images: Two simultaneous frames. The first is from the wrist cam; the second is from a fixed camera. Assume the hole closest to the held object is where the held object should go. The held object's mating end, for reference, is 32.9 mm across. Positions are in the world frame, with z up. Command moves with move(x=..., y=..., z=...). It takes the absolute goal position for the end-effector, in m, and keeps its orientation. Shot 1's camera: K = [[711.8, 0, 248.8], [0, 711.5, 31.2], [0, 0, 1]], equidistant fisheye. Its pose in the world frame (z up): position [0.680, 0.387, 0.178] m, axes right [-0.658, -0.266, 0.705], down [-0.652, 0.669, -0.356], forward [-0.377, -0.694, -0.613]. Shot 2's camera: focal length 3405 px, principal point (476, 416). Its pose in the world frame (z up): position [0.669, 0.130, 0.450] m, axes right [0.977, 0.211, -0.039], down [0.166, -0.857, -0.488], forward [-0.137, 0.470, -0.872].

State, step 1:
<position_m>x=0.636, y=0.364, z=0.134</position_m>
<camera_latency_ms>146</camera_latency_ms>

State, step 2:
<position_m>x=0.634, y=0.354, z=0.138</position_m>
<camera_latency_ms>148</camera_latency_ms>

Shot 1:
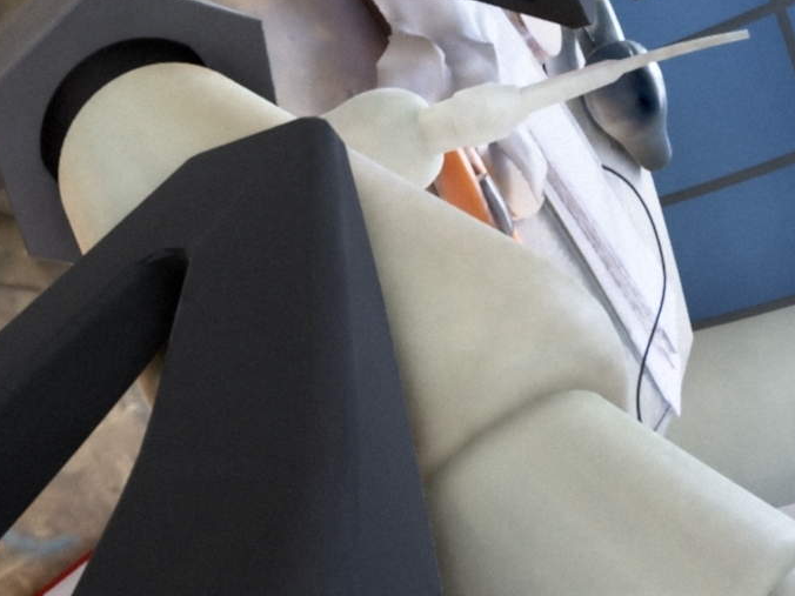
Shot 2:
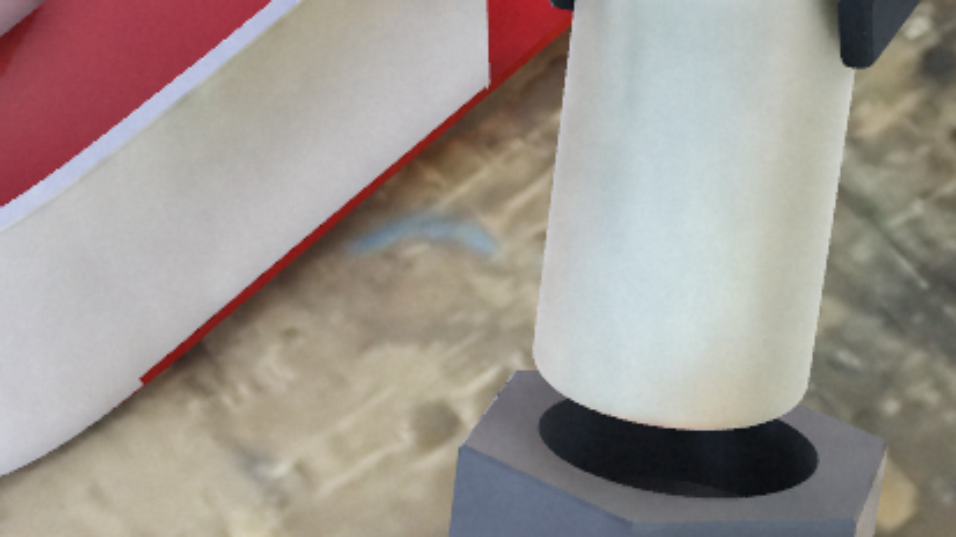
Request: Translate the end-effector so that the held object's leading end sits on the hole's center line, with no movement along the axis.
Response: move(x=0.636, y=0.354, z=0.138)

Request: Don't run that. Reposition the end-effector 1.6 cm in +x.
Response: move(x=0.650, y=0.354, z=0.138)
